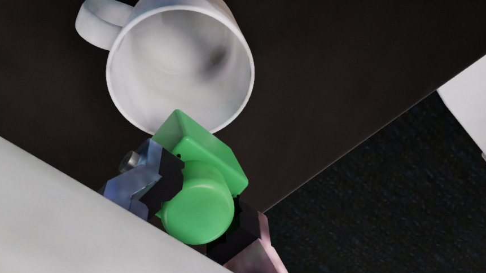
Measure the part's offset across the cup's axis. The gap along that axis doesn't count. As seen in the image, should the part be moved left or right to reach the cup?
Left
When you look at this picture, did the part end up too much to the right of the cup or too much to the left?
right
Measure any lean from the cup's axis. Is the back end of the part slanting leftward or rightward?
It slants rightward.
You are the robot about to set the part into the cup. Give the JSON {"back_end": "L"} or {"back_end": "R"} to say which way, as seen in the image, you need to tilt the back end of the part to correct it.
{"back_end": "L"}
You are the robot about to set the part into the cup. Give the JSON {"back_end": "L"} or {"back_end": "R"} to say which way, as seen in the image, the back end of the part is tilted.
{"back_end": "R"}
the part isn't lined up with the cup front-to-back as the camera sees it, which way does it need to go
forward, toward the camera
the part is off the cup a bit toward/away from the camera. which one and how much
away, 27.6 mm
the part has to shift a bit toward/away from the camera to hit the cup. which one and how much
toward, 27.6 mm
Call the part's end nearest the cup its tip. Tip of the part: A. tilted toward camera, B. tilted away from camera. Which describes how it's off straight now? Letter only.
B
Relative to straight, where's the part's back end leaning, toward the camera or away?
It's leaning toward the camera.
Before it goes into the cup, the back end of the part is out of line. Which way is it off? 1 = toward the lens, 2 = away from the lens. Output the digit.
1
